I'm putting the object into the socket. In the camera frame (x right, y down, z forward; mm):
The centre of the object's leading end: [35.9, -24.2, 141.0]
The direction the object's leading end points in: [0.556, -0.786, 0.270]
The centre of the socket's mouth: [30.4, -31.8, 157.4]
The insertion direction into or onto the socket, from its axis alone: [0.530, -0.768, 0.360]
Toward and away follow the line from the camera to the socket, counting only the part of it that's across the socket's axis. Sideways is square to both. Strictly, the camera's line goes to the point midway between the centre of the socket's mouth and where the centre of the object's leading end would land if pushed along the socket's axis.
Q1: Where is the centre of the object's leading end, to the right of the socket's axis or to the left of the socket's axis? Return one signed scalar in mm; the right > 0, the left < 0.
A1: 10
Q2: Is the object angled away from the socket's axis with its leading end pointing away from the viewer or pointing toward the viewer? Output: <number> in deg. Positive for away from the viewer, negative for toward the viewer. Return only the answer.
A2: -5
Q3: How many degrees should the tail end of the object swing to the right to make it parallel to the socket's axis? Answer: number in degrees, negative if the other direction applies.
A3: 1
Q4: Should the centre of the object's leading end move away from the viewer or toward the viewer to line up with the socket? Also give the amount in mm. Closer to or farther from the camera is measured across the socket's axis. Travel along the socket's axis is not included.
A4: 13 mm away
